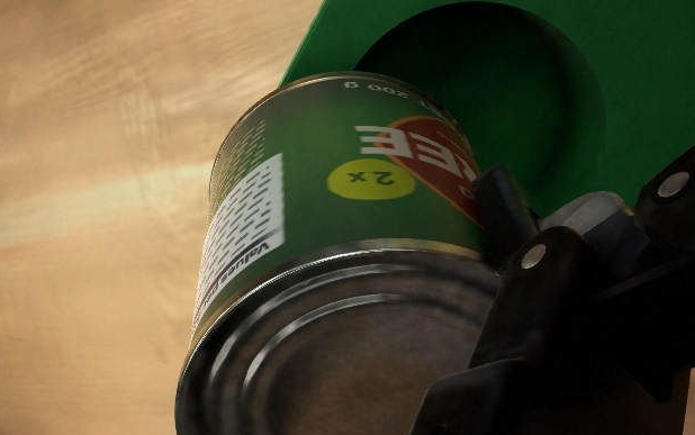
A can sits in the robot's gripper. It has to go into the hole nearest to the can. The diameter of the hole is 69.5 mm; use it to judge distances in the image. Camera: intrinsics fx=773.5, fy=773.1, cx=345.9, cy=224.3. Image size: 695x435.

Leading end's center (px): (344, 198)
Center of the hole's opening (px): (468, 143)
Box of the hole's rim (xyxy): [331, 1, 605, 270]
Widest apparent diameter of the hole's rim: 279 px
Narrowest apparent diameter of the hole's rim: 262 px
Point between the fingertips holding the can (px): (376, 300)
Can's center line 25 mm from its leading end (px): (353, 253)
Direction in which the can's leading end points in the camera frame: [-0.08, -0.51, 0.85]
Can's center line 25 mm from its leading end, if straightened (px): (345, 233)
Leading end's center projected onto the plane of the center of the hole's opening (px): (344, 189)

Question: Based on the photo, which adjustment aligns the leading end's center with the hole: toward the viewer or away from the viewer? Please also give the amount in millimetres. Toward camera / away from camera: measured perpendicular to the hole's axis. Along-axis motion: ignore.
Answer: 1.4 mm toward

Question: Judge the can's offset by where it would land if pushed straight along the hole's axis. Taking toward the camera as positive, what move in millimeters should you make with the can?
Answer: 1.4 mm

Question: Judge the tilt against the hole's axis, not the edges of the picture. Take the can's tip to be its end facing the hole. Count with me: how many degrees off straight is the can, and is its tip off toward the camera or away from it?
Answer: 12 degrees, toward the camera.

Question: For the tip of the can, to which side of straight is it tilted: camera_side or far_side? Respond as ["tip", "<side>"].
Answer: ["tip", "camera_side"]

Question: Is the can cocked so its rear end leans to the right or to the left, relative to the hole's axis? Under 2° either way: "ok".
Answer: ok

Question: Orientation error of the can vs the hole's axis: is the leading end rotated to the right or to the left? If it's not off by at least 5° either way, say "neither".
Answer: neither
